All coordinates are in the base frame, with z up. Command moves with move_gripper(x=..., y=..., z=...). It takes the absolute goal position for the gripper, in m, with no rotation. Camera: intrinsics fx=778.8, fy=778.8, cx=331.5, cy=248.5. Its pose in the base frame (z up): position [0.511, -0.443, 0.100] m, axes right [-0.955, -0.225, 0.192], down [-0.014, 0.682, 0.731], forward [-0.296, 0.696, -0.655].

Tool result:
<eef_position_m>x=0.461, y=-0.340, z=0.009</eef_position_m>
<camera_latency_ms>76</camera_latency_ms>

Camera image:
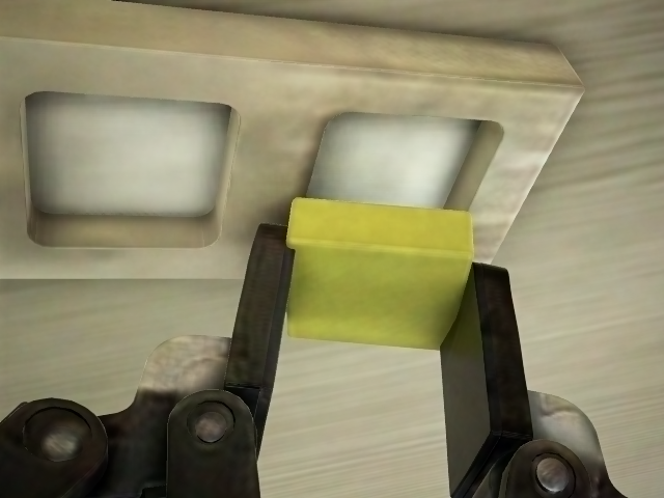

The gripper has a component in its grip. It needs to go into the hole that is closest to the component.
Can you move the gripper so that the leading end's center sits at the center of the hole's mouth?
move_gripper(x=0.455, y=-0.346, z=-0.003)
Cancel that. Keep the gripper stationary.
move_gripper(x=0.461, y=-0.340, z=0.009)
